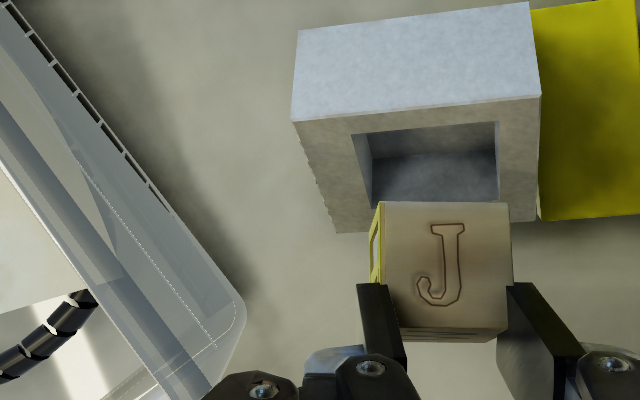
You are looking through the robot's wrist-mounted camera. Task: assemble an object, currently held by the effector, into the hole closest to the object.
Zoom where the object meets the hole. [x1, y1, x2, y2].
[320, 80, 640, 400]
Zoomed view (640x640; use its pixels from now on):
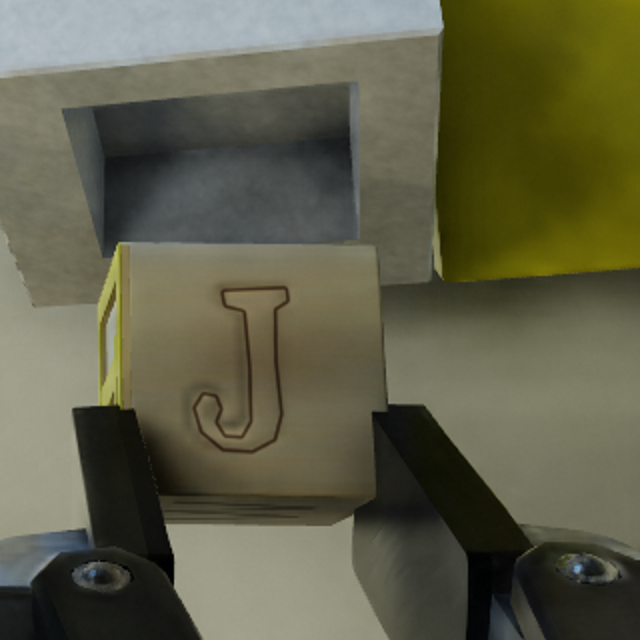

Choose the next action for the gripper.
Swing the object's rear end 15.1° nearer to the camera, pivoting on its leading end. Twist it 13.3° anticlockwise, as seen from its rear end. Shift the object 3.1 mm nearer to the camera. Then slide it straight in.

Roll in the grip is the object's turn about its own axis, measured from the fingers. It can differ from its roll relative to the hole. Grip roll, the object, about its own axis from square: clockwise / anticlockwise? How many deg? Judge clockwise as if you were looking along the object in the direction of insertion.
Anticlockwise, 0.9°

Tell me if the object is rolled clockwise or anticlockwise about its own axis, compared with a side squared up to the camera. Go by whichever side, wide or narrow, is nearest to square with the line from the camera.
Clockwise
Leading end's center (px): (227, 276)
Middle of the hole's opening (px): (218, 178)
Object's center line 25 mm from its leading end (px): (234, 477)
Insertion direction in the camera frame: [0.05, -0.85, 0.53]
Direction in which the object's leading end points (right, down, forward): [0.01, -0.95, 0.30]
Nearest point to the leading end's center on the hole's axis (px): (221, 264)
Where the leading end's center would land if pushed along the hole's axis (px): (224, 191)
